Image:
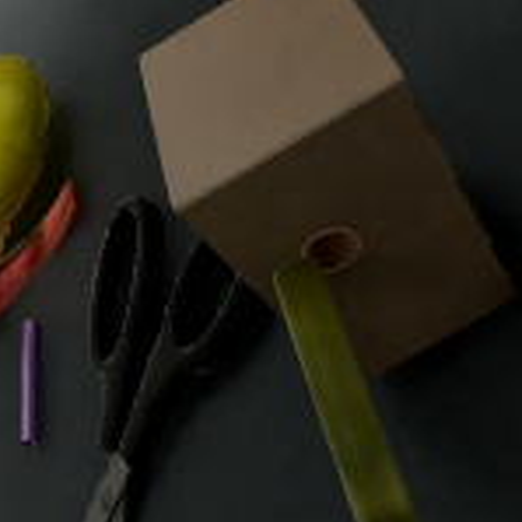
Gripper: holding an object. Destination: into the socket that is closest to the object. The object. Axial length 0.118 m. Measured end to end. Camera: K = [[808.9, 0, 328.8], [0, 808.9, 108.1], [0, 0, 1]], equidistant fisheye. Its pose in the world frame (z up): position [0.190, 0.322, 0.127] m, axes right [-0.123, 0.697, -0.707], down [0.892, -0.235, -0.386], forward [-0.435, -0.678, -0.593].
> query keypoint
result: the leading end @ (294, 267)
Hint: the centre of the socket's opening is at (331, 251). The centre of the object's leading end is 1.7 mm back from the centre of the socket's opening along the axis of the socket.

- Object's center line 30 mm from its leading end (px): (360, 441)
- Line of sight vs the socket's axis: 51°
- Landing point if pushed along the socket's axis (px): (291, 259)
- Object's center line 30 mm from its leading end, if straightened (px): (358, 432)

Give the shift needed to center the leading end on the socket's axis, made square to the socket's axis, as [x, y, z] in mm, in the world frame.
[-2.4, 3.3, -5.0]

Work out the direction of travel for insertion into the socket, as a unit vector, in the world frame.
[-0.82, -0.58, 0.00]

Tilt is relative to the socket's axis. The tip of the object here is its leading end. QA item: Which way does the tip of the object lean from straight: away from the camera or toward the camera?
The tip leans 6° toward the camera.

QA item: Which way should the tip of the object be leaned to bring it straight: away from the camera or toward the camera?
The tip should be leaned 6° away from the camera.

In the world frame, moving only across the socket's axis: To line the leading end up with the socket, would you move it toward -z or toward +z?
-z

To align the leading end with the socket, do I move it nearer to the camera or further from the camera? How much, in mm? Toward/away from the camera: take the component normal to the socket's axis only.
Further, 2 mm
